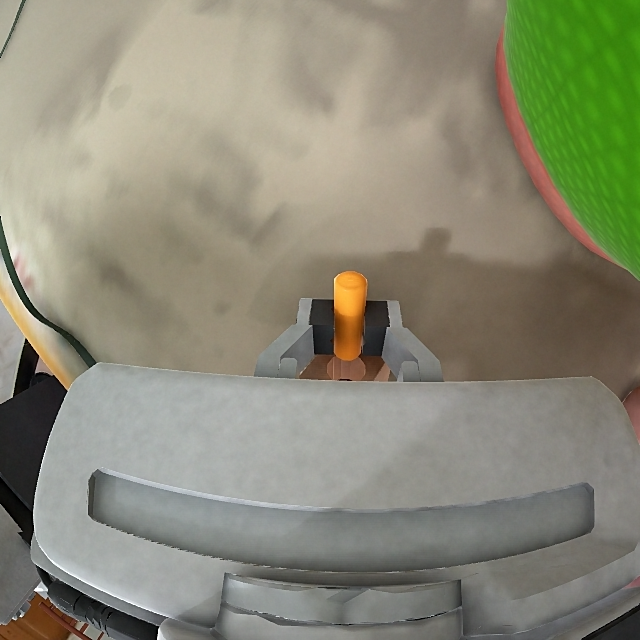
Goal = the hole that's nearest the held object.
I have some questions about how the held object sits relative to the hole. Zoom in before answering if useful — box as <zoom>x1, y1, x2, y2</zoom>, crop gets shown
<zoom>260, 250, 410, 400</zoom>
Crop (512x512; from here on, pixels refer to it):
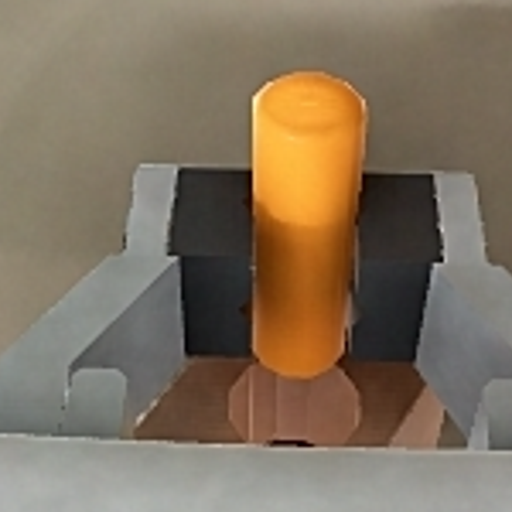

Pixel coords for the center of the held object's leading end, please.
(297, 346)

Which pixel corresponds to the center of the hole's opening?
(294, 405)

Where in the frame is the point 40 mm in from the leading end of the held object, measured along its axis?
(309, 123)

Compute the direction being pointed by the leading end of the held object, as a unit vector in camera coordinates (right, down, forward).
[0.03, 0.69, 0.72]

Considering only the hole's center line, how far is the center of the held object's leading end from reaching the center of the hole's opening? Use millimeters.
2 mm

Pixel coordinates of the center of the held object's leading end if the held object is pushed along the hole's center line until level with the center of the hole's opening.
(297, 355)

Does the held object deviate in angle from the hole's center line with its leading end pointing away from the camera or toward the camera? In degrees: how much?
away, 0.6°

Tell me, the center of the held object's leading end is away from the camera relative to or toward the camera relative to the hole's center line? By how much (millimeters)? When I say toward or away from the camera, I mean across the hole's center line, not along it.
away, 9 mm

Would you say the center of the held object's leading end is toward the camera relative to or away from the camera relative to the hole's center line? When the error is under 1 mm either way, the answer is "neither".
away

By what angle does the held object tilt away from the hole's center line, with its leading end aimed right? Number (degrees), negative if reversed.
0.3
